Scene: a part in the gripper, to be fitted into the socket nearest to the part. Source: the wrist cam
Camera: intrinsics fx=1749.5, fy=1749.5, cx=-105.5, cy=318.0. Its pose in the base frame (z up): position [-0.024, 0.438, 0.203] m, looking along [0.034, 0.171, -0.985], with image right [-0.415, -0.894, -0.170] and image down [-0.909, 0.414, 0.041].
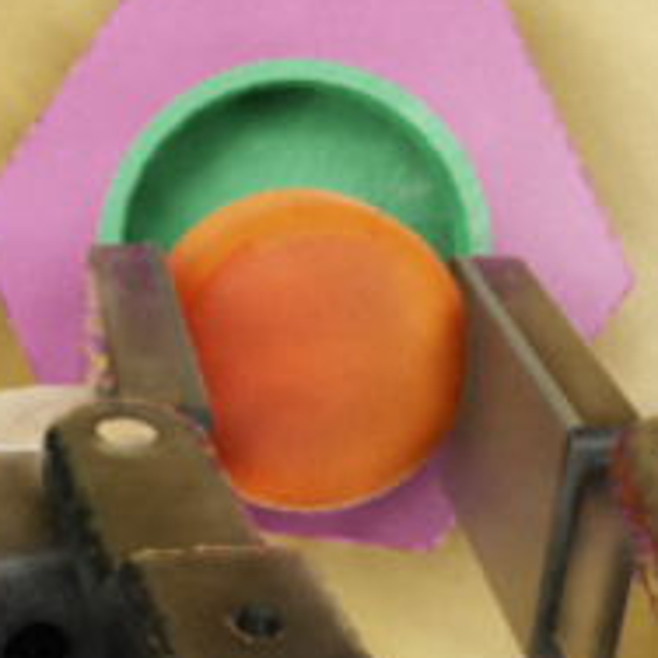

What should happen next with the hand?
Swing the part's back end 10° left and 10° toward the top of the picture, pivoting on its leading end. Move the part 8.2 mm toward the top of the picture. Then guide it straight in.

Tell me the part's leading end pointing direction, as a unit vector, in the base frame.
[0.23, 0.08, -0.97]

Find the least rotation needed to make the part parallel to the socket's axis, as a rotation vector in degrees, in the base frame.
[-5, 13, 0]

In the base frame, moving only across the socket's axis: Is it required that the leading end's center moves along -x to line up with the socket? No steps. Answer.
No

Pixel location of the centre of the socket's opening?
(290, 251)

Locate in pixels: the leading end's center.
(288, 335)

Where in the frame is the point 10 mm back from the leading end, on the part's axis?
(312, 360)

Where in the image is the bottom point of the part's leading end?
(281, 479)

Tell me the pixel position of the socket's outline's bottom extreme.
(289, 423)

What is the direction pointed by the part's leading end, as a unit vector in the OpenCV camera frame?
[0.00, -0.22, 0.98]

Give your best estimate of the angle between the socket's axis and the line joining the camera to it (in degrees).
3

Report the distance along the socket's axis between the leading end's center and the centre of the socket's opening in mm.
Unclear when looking along the axis: about 0 to 16 mm. A side view would settle it.

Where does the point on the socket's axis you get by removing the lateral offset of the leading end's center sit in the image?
(294, 252)

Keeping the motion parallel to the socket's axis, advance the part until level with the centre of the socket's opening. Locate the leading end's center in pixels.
(284, 332)

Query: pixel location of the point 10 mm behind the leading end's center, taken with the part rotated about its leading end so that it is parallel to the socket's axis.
(294, 341)

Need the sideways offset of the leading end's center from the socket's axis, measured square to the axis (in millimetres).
8.3
